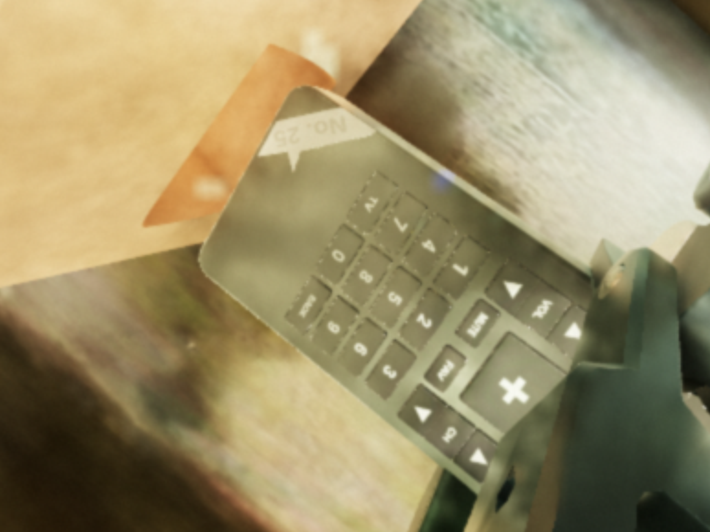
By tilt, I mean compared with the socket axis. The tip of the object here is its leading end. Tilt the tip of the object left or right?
Right

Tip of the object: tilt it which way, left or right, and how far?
11.4° to the right

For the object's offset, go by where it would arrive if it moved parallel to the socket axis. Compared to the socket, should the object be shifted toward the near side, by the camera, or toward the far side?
Toward the near side, 5.1 mm.

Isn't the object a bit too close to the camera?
No

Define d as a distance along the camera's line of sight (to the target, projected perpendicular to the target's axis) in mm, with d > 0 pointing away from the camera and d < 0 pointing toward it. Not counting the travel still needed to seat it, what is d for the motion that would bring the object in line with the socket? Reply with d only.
-5.1

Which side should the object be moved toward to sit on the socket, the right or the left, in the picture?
left

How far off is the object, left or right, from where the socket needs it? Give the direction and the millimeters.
0.7 mm right
